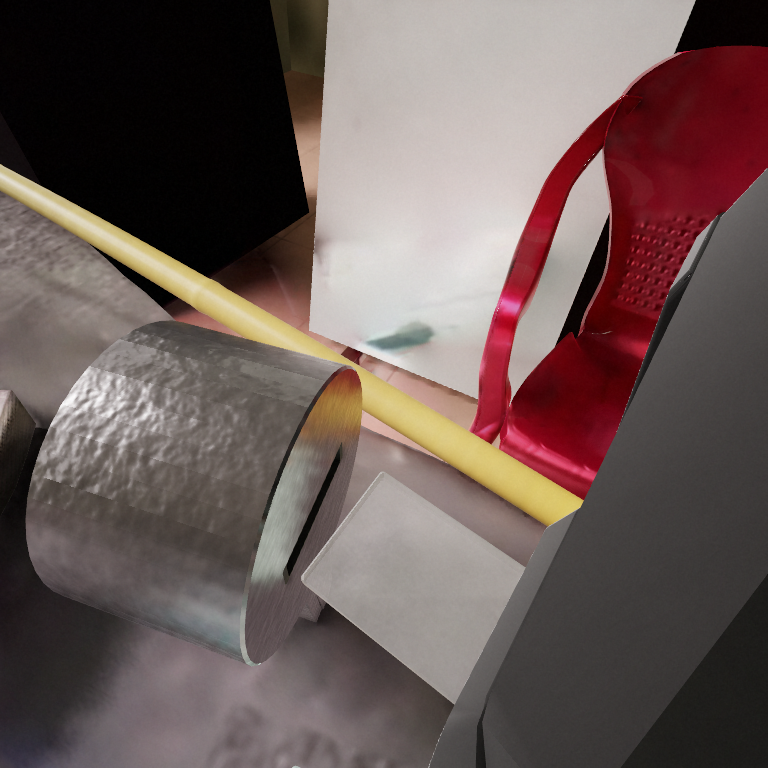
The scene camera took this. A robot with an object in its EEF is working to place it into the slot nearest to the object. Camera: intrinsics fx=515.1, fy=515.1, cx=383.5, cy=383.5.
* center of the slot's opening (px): (316, 508)
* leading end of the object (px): (343, 524)
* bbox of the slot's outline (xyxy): [286, 447, 340, 577]
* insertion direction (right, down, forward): [-0.95, -0.25, 0.17]
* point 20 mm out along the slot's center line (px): (401, 534)
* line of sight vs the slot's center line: 77°
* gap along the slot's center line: 7.1 mm
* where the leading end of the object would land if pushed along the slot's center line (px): (313, 514)
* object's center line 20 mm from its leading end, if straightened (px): (431, 551)

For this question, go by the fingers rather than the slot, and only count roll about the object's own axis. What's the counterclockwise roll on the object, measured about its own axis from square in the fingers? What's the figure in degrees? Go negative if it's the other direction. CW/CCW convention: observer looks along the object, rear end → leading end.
+10

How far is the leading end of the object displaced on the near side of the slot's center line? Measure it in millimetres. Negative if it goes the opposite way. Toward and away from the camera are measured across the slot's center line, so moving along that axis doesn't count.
+0.5

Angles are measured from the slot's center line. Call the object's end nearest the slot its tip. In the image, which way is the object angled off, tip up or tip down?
Tip up

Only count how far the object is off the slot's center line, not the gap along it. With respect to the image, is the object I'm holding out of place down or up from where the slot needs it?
down

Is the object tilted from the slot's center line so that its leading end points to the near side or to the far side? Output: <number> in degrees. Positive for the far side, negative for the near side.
+3

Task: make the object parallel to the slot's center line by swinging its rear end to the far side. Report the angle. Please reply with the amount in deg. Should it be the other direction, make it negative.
+3

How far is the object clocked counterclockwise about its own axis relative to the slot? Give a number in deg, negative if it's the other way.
+11

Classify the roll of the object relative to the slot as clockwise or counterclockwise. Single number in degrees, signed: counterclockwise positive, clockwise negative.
+11
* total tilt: 18°
